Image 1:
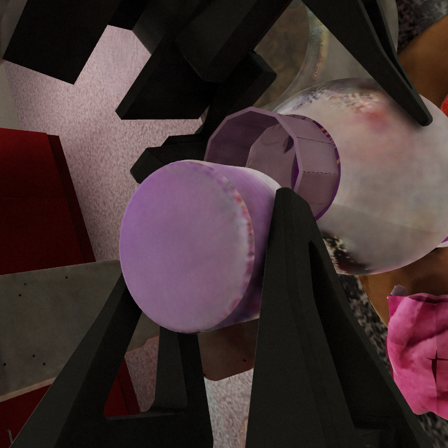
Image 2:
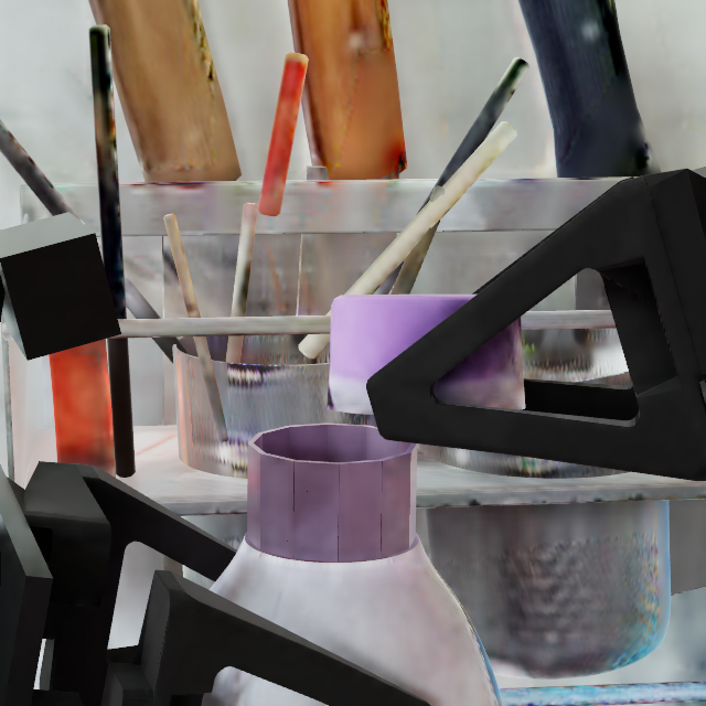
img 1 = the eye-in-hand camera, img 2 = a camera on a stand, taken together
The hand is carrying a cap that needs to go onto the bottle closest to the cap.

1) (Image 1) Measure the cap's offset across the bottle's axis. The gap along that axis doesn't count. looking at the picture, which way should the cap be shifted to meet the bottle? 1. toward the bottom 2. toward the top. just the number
2
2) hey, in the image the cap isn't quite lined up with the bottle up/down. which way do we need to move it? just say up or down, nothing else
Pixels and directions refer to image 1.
up
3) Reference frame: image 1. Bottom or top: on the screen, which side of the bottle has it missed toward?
bottom
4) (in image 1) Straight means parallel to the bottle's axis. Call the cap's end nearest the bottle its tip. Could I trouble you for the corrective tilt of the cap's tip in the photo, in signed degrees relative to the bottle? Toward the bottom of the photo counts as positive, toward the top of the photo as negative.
-4°
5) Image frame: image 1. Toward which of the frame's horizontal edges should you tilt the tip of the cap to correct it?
Toward the top edge
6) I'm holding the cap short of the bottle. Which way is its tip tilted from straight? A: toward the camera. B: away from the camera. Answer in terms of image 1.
B
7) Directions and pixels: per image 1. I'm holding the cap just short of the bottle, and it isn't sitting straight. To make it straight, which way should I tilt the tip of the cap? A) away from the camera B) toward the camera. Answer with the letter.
B
